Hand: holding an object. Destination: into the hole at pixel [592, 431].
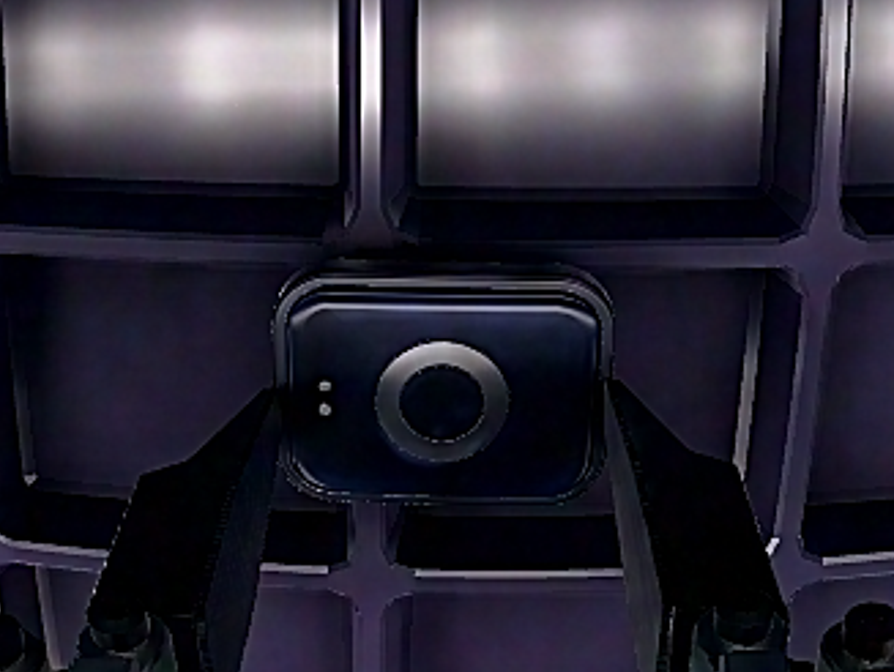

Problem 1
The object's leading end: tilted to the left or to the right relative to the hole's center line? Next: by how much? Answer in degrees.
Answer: 0°
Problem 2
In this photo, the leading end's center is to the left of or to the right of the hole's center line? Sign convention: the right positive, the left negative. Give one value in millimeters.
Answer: -22.5
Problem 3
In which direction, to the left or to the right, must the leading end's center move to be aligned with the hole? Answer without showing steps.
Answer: right
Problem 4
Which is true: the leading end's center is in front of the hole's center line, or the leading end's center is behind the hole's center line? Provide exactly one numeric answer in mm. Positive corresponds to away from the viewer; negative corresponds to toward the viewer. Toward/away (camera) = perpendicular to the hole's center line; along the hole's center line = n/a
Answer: -14.8
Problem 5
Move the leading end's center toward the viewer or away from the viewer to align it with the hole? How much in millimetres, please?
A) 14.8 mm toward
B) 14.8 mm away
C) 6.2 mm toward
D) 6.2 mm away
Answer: B
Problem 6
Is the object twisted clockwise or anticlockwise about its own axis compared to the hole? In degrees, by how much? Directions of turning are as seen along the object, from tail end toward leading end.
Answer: 0°
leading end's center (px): (442, 375)
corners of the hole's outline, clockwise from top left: (383, 266), (810, 264), (772, 566), (382, 573)
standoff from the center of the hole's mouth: 2.9 mm
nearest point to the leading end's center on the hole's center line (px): (594, 438)
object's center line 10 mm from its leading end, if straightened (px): (442, 401)
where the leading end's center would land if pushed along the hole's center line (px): (443, 368)
